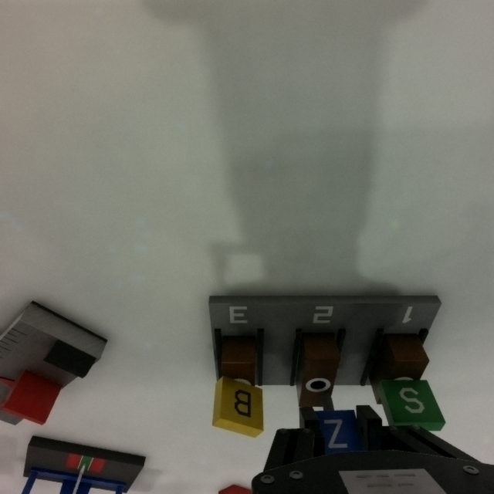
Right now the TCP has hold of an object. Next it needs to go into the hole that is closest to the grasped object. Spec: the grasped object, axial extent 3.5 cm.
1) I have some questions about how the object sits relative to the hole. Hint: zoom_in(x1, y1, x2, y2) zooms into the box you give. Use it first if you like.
zoom_in(270, 370, 370, 470)
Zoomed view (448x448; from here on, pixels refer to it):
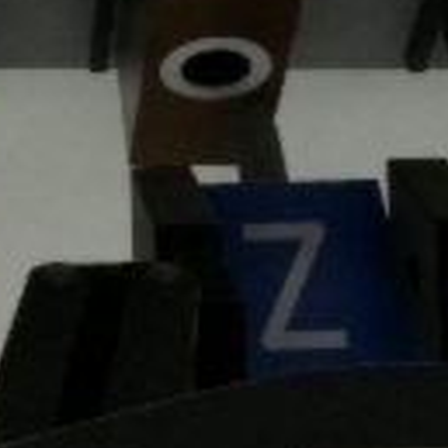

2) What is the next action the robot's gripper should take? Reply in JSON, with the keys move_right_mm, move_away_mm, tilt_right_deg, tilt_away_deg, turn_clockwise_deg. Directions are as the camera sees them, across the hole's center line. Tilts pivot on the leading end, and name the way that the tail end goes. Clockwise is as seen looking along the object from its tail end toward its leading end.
{"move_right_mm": -3.3, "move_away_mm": -9.1, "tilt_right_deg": -1, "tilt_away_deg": -5, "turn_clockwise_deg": 0}
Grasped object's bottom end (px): (250, 110)
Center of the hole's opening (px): (215, 68)
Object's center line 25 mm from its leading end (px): (291, 317)
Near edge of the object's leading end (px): (248, 101)
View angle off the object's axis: 65.5°
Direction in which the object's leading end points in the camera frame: [-0.02, -0.66, 0.75]
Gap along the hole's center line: 0.9 mm
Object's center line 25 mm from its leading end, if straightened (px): (287, 309)
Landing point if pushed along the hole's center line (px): (248, 103)
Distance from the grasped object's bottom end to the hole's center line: 9.7 mm
